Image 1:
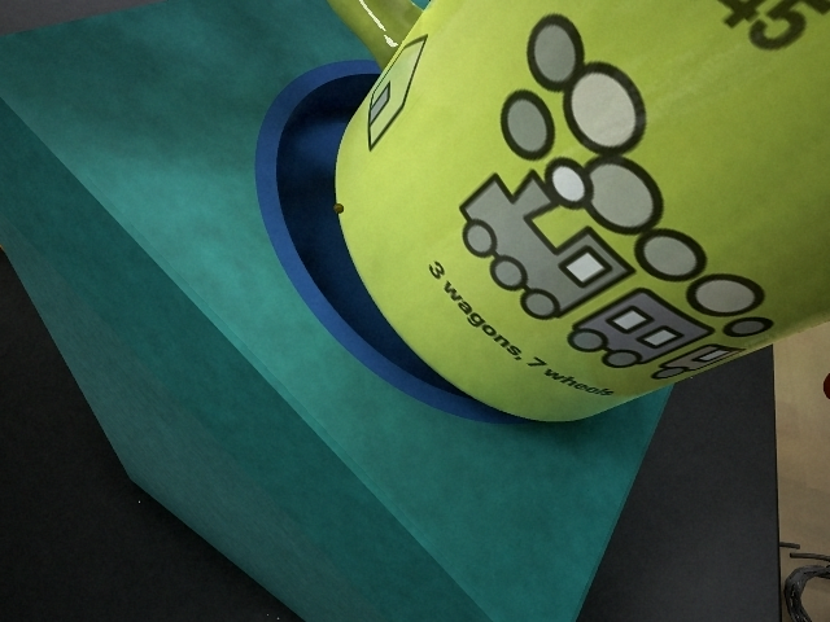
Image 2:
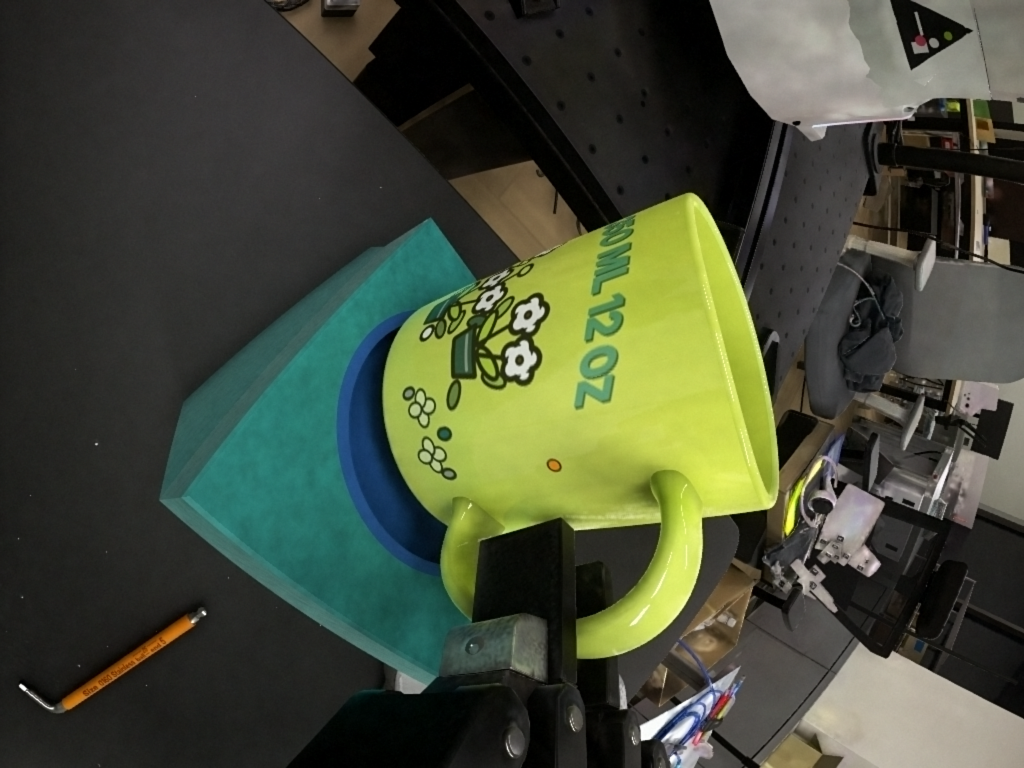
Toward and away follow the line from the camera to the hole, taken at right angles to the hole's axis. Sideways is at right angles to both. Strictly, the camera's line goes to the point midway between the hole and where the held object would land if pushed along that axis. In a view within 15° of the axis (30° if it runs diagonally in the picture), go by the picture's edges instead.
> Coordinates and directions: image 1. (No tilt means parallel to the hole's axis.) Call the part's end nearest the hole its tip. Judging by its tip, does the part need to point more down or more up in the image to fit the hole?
down
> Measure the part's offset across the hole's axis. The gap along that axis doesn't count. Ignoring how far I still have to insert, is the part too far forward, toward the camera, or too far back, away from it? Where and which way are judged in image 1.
It's too far back.
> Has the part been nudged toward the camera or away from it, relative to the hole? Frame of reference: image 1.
Away from it
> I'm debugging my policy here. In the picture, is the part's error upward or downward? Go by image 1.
Downward
